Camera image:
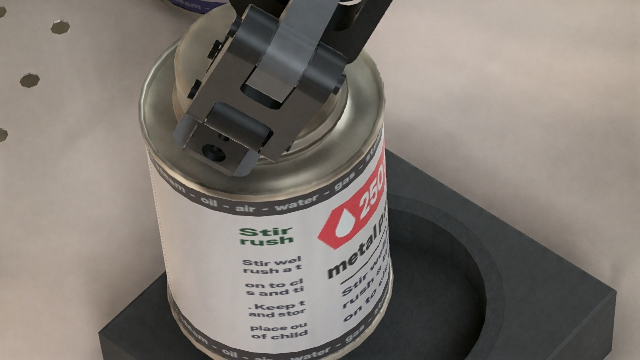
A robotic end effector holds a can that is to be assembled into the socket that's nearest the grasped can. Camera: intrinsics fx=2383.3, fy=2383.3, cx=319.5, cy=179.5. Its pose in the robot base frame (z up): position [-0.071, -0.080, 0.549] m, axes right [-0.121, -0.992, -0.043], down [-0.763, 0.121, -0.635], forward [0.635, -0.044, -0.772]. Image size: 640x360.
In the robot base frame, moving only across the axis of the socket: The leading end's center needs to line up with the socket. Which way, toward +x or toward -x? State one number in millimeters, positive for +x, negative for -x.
-2.8
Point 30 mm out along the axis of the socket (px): (361, 238)
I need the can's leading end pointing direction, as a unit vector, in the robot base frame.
[0.00, -0.01, -1.00]
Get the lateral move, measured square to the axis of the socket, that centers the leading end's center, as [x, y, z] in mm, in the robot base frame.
[-2.8, -24.0, 0.0]
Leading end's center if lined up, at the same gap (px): (363, 279)
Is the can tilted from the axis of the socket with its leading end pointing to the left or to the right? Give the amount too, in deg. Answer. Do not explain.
0°
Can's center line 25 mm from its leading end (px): (274, 228)
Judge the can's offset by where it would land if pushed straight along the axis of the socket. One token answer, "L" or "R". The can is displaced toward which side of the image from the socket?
L
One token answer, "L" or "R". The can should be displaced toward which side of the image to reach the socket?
R
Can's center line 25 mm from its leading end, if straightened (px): (275, 228)
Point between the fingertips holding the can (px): (251, 73)
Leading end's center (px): (280, 281)
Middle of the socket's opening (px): (364, 301)
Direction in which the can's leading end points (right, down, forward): [0.05, 0.64, 0.77]
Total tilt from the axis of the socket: 0°
